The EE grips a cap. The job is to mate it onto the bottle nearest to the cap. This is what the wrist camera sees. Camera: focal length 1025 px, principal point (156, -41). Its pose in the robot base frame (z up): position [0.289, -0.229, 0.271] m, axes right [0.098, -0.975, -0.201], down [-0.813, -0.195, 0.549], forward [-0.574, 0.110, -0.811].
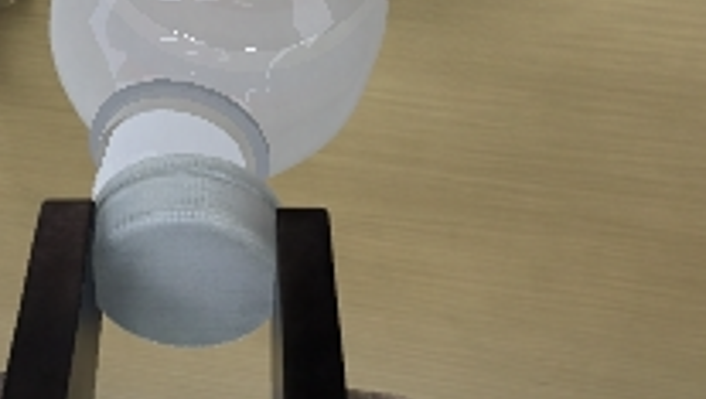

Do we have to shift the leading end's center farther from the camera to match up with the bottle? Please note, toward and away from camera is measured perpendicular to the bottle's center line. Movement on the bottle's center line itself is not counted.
yes

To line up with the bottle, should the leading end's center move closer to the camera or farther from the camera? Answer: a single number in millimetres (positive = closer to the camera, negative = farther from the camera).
-3.1

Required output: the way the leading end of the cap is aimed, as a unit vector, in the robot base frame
[-0.04, 0.13, -0.99]

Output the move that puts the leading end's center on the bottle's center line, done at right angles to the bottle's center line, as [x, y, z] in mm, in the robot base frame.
[-2.8, 4.2, 0.0]

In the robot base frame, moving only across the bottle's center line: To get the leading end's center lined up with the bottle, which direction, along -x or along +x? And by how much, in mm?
2.8 mm -x

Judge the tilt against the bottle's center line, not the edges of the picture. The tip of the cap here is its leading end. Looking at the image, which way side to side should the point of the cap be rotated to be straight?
Right

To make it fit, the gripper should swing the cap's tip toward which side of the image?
Right

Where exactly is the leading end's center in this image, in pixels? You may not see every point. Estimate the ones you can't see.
(188, 224)

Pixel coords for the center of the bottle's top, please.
(164, 205)

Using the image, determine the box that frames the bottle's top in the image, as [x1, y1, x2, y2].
[93, 151, 237, 256]

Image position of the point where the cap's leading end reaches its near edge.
(206, 154)

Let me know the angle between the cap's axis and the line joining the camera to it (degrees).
47.3

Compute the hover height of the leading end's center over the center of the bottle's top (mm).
4.8

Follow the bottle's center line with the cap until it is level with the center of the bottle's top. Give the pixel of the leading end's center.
(194, 199)

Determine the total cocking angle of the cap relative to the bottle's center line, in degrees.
7.7
